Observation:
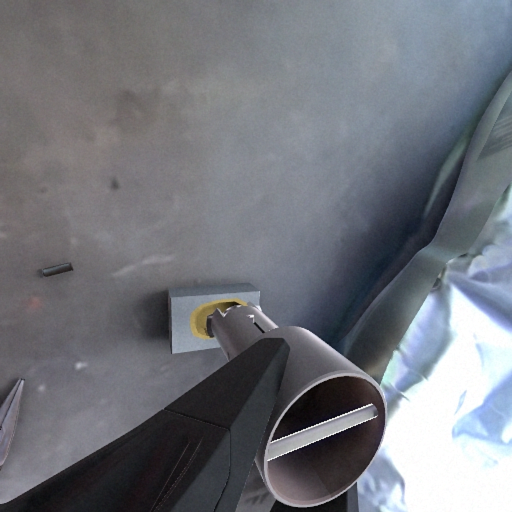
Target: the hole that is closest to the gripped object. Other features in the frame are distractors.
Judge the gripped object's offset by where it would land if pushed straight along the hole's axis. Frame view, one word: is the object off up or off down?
up
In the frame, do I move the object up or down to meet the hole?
down
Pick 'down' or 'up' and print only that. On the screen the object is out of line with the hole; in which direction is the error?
up
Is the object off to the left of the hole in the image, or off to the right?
It's off to the right.
